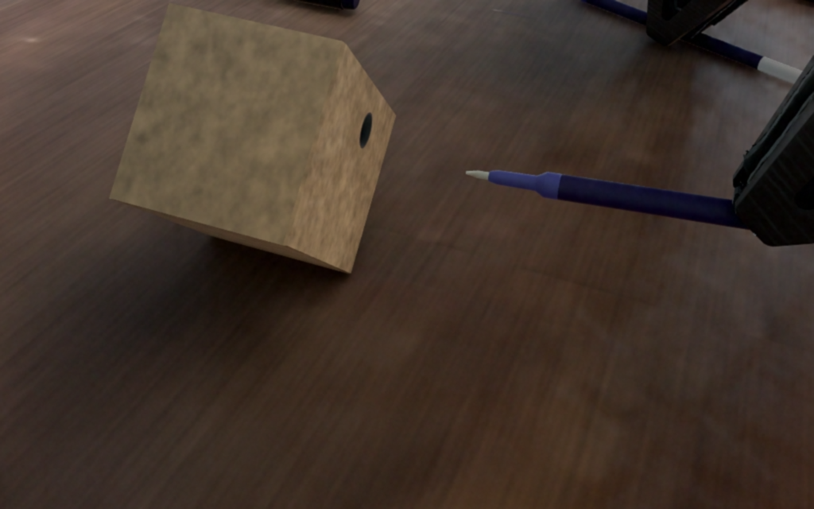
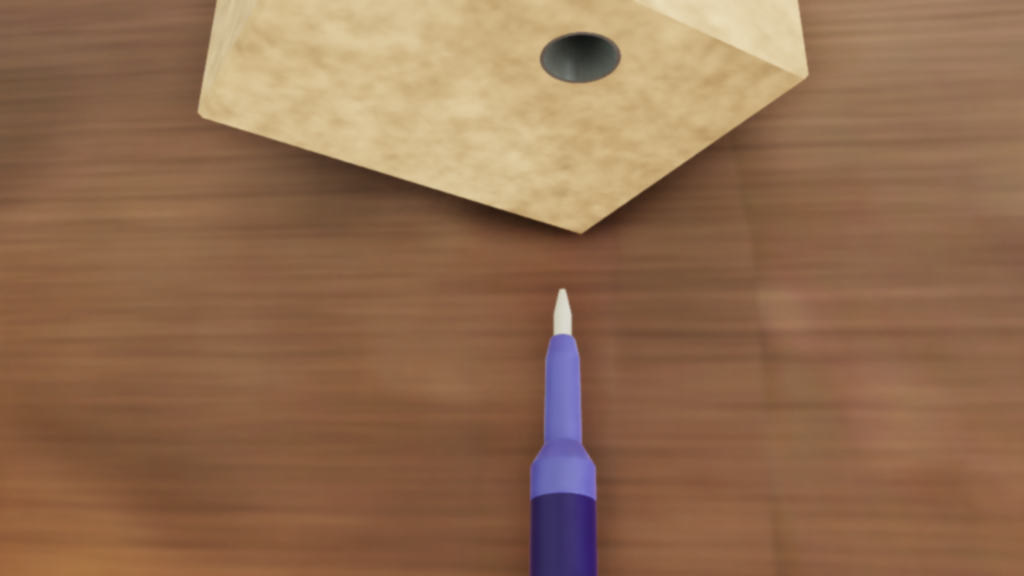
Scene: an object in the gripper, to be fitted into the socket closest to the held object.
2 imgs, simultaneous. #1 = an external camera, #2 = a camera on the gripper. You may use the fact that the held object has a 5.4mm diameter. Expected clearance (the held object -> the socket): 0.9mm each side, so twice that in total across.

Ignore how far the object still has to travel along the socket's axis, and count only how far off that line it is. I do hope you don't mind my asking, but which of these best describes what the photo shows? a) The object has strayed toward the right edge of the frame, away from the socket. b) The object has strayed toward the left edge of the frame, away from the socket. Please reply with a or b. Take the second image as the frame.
b

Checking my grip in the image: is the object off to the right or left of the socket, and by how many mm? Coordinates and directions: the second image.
Left, 2.1 mm
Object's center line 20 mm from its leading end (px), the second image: x=563, y=503
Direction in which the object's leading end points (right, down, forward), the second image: [0.02, -0.86, 0.51]
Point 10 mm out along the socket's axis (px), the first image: x=409, y=140
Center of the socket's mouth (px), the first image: x=366, y=130
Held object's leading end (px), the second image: x=562, y=290
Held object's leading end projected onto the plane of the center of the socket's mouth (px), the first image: x=361, y=147
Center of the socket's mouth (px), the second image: x=580, y=58
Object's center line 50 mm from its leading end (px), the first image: x=710, y=210
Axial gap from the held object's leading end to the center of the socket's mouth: 23.7 mm

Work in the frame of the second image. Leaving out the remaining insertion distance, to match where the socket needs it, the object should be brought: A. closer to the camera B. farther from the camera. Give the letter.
A

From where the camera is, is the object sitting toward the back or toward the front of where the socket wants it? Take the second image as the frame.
back
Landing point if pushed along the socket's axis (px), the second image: x=559, y=78

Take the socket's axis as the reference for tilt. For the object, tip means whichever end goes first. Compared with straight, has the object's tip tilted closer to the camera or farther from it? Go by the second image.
Farther from the camera.

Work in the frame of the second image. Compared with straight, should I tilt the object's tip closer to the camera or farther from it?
Closer to the camera.

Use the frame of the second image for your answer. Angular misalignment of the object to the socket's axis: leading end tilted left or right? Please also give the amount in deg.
0 deg
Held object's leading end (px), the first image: x=466, y=172
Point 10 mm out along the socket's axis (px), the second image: x=582, y=144
